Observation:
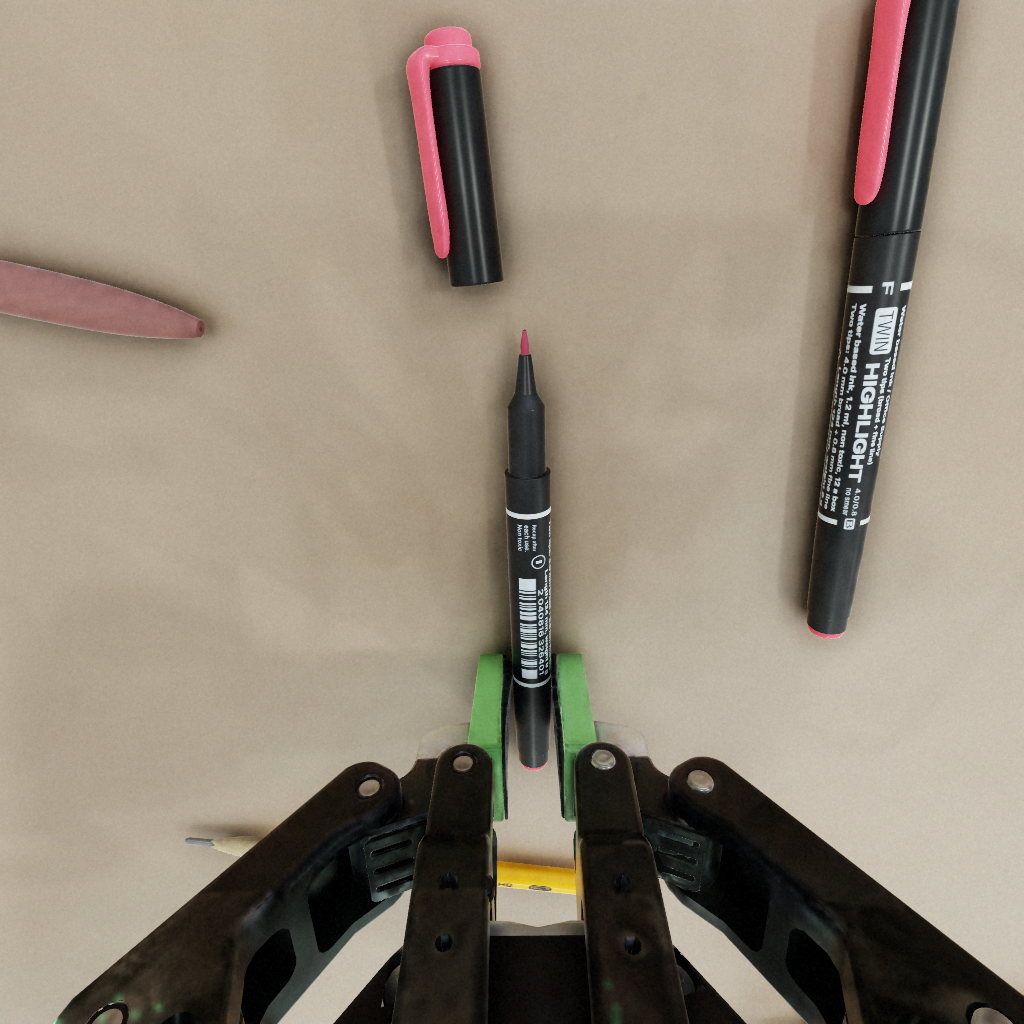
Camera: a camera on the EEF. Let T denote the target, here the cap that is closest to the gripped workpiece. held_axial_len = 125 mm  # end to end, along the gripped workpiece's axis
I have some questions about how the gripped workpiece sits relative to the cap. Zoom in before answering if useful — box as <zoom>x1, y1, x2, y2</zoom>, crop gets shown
<zoom>400, 210, 650, 460</zoom>
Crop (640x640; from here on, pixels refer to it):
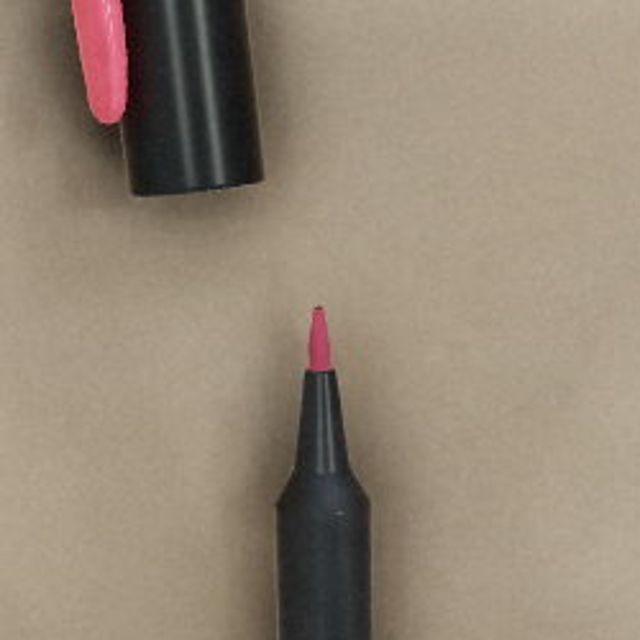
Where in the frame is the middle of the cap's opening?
(198, 189)
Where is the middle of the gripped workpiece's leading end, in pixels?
(318, 305)
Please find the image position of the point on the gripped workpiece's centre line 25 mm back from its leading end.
(324, 598)
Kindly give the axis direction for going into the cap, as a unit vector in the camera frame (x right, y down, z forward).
[-0.11, -0.90, -0.42]
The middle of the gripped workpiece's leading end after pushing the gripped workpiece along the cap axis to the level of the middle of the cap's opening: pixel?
(306, 175)
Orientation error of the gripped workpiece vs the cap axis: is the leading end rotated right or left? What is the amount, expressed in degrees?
right, 4°
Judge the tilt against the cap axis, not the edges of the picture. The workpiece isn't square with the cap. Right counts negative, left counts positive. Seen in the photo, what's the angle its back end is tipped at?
4°
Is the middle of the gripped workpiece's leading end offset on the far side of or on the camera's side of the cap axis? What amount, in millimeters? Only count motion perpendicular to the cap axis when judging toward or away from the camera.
Can't tell exactly from this view: somewhere between 3 mm to the camera's side and 12 mm to the far side. A closer look or another angle would help.
